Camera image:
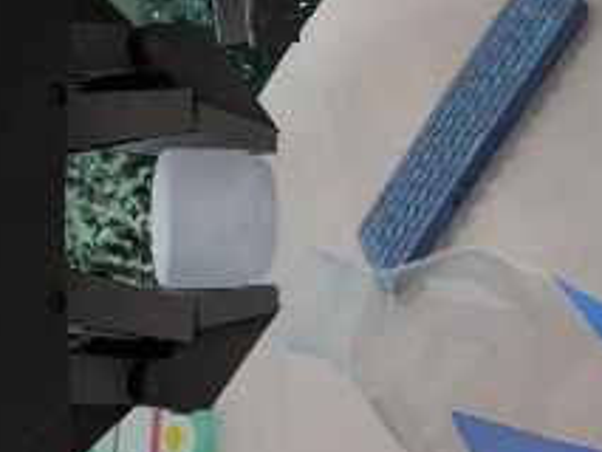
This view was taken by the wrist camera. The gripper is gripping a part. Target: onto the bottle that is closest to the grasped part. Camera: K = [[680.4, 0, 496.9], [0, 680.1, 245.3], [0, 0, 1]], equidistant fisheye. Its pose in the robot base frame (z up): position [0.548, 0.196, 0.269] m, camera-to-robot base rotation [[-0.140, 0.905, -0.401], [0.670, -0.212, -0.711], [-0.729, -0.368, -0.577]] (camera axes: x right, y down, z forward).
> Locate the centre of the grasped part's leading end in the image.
(259, 218)

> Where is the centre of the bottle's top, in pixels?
(304, 298)

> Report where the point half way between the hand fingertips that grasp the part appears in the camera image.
(229, 220)

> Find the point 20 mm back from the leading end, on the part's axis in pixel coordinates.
(178, 218)

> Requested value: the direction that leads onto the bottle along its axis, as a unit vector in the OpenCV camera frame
[0.73, 0.37, 0.58]

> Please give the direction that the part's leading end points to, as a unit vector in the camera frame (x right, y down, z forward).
[0.80, -0.01, 0.60]

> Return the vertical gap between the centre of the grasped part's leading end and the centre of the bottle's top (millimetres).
18 mm

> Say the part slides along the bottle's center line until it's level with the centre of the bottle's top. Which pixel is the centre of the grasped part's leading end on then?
(324, 246)

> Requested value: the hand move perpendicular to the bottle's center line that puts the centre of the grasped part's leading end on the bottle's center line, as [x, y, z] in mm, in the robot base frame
[13.2, -4.4, 0.0]

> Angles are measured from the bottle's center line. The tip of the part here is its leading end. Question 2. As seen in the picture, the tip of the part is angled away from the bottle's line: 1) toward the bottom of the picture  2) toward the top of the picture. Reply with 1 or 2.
2

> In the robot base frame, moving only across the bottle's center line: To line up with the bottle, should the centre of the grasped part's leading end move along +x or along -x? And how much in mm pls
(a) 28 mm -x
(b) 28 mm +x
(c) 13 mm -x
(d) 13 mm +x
d

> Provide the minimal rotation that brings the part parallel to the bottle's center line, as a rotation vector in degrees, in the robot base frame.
[-7, -21, 0]

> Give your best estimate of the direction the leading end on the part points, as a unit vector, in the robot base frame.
[-0.36, 0.11, -0.92]
